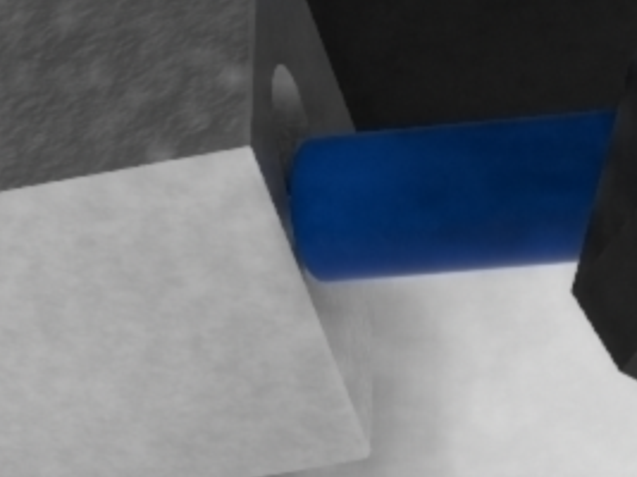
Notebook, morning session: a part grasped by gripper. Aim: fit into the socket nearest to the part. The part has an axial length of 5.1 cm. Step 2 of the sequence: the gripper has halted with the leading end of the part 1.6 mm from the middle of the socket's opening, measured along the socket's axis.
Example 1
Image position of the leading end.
(312, 211)
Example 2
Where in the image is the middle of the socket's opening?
(296, 150)
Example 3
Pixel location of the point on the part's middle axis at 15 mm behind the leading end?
(455, 198)
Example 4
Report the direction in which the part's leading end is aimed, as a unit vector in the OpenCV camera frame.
[-0.92, 0.08, 0.38]
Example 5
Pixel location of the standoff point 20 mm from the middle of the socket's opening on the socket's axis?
(493, 114)
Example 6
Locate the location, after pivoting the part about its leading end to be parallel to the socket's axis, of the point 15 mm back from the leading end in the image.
(461, 184)
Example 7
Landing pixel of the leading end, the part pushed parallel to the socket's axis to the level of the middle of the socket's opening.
(296, 213)
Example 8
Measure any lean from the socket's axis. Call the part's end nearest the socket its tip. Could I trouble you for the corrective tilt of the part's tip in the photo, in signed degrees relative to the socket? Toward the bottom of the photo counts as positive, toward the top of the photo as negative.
+5°
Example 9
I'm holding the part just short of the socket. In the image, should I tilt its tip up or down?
Down
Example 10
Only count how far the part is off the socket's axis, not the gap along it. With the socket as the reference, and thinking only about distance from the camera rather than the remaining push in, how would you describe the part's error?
Closer to the camera than the target
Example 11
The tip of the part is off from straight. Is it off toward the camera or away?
away
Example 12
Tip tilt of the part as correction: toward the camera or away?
As correction, the tip should be tilted 11° toward the camera.
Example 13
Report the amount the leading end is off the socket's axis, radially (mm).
7.9 mm
